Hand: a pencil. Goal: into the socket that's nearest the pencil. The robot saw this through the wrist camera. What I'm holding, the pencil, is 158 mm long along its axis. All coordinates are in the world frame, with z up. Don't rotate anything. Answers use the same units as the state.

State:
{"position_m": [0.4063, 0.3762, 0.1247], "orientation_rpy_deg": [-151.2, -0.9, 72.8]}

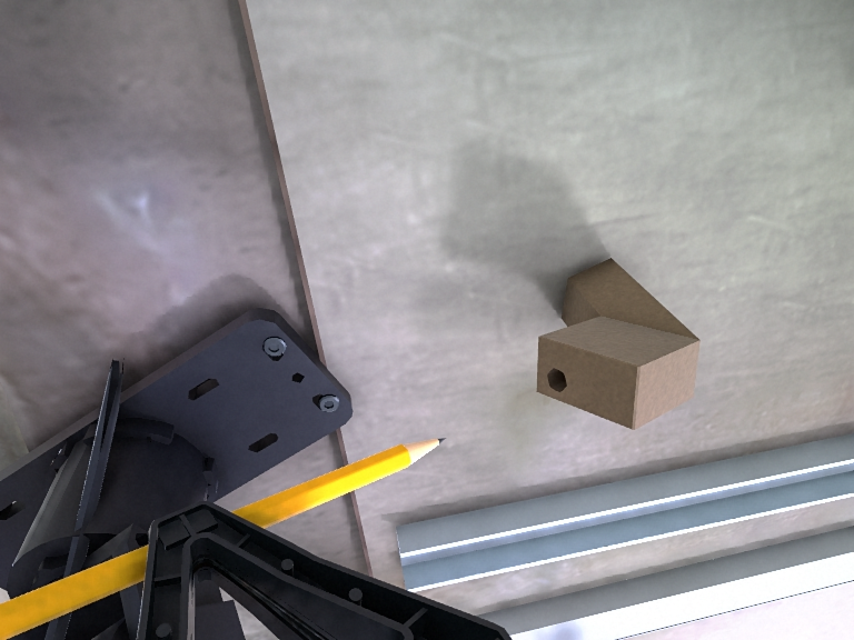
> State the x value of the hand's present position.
0.4063 m
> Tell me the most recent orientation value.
[-151.2, -0.9, 72.8]
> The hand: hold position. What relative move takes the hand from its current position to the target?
[0.0000, 0.0000, 0.0000]
